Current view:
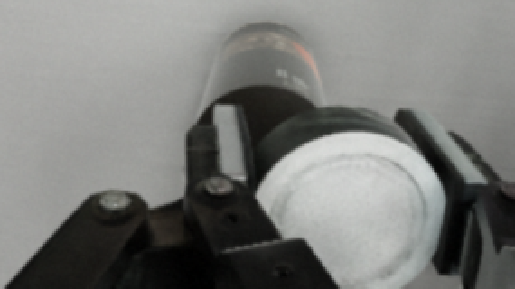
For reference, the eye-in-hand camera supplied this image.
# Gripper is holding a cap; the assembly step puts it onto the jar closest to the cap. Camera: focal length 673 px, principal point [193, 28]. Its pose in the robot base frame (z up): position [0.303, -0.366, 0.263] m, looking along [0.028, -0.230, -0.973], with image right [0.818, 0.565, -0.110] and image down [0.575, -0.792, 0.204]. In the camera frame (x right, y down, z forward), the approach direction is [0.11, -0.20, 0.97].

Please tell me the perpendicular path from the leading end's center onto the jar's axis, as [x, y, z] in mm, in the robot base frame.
[-8.9, -14.2, 0.0]

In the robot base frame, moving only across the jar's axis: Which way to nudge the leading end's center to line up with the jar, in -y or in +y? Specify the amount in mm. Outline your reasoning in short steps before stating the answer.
Move right ≈ -16.0 mm, along [0.75, 0.66, 0.00]
Move away from the camera ≈ 4.9 mm, along [0.66, -0.75, 0.00]
y: -16.0 × 0.66 + 4.9 × -0.75 = -14.2 mm
Answer: -y, 14.2 mm

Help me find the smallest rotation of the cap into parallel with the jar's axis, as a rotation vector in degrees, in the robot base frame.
[-1, -11, 0]

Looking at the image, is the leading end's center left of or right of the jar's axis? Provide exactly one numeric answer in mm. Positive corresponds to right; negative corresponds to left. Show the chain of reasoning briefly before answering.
Leading end at [332, 189], jar at [262, 156]
Gap along the axis ≈ 33.2 mm
Pushed straight on, it lands at [321, 135]
Its miss has a component of 60.1 px right
Scale that way ≈ 3.75 px/mm
Offset = 60.1 / 3.75 = 16.0 mm
Answer: +16.0

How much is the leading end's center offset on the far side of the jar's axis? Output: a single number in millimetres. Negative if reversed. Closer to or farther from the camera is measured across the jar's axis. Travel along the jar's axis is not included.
-4.9

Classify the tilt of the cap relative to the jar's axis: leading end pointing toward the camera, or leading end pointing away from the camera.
toward

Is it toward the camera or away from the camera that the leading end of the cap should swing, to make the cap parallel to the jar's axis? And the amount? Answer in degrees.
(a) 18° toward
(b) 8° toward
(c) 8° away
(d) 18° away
c

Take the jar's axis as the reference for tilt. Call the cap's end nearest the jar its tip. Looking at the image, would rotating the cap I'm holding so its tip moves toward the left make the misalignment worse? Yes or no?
Yes

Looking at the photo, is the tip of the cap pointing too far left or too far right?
It's pointing too far left.
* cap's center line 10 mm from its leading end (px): [343, 216]
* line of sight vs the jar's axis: 22°
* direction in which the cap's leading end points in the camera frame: [-0.04, -0.32, 0.95]
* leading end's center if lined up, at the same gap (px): [261, 214]
